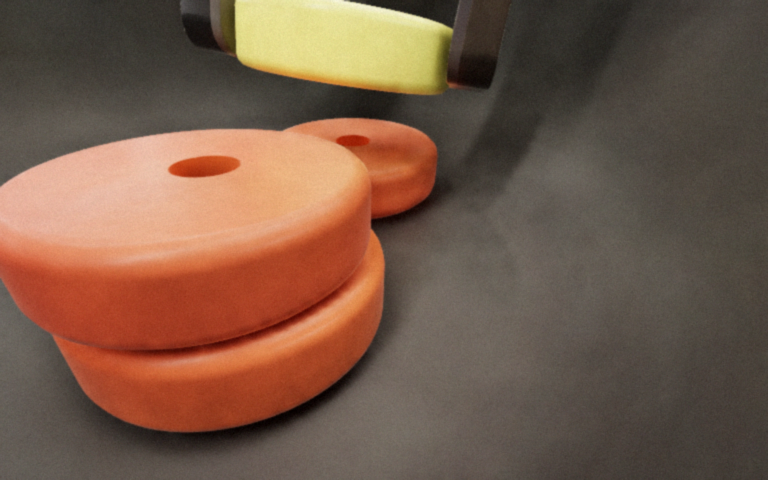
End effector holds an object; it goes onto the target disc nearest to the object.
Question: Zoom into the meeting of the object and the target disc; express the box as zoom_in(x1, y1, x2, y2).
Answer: zoom_in(120, 0, 500, 380)
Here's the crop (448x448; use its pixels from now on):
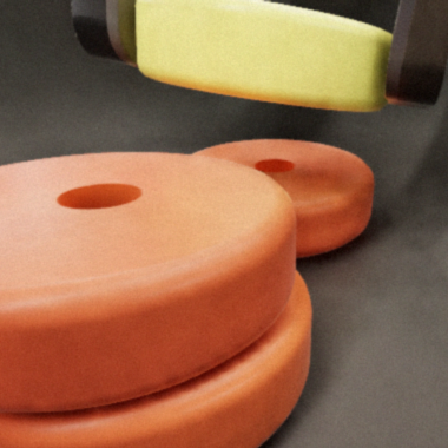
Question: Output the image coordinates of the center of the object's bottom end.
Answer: (266, 93)
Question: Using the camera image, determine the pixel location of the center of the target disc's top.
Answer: (275, 163)
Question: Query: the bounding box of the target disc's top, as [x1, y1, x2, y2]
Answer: [175, 137, 371, 200]
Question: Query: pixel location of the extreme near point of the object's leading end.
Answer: (267, 102)
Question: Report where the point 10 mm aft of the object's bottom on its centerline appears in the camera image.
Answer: (273, 19)
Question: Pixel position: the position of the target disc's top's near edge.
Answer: (276, 201)
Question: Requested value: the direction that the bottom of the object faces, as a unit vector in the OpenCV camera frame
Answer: [-0.14, 0.89, 0.43]
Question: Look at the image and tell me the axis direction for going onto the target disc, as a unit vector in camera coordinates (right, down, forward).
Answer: [-0.03, 0.84, 0.55]
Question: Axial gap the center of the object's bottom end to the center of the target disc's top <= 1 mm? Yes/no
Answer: no
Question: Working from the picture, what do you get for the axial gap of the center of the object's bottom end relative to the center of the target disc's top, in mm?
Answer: 13
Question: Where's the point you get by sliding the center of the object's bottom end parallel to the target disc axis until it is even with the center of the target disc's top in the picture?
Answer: (268, 175)
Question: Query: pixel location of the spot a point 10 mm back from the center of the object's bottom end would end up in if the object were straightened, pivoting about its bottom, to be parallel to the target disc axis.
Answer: (265, 18)
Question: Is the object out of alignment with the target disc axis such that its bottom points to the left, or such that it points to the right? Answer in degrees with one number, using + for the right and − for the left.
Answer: -7
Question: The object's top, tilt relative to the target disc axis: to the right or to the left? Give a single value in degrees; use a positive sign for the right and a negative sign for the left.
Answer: 7
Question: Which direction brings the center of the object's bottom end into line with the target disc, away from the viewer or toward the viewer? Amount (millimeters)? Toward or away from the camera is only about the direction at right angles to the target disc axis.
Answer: 7 mm away
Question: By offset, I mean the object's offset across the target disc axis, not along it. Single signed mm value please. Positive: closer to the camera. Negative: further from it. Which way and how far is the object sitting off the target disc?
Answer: 7
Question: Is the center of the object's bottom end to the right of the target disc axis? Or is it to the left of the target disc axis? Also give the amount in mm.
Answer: 1 mm left
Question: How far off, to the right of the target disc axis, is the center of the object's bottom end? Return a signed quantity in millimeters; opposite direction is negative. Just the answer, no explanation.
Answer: -1
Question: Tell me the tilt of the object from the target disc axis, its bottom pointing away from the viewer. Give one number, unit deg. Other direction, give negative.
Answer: -7
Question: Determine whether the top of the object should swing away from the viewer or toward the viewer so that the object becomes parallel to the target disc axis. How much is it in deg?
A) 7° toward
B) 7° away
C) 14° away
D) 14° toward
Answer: A
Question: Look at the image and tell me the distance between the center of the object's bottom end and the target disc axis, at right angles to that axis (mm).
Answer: 7
